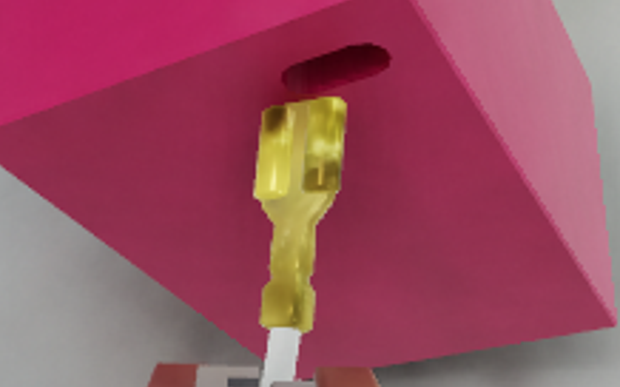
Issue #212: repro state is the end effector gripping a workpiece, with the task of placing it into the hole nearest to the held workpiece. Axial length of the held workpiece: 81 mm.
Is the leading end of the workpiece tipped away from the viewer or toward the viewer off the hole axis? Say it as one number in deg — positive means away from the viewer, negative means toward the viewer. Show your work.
If it were straight, the workpiece would be seen about 53° from end-on
It's seen about 65° from end-on
Its tail end leans 65 - 53 = 12° away from the viewer, so its leading end points toward the viewer
So: -12

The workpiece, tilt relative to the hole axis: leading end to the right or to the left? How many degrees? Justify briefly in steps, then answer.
Leading end at (303, 100)
20 mm back along its center line: (292, 351)
If it were straight, that would be at (296, 332)
The difference has a component of 3.6 px to the left
At about 13.97 px/mm, that's 3.6 / 13.97 = 0.3 mm
Its tail end leans asin(0.3 / 20) = 1° that way, so its leading end points to the right
So: 1° right

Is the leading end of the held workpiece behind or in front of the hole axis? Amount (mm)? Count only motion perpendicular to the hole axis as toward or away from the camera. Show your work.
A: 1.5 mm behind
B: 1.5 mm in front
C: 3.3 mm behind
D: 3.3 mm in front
Leading end at (303, 100), hole at (335, 69)
Gap along the axis ≈ 0.4 mm
Pushed straight in, it lands at (304, 96)
Its miss has a component of 27.1 px away from the viewer
Scale that way ≈ 8.24 px/mm
Offset = 27.1 / 8.24 = 3.3 mm
So: C

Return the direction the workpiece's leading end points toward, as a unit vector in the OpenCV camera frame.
[0.06, -0.97, 0.24]

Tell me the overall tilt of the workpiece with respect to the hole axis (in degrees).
12
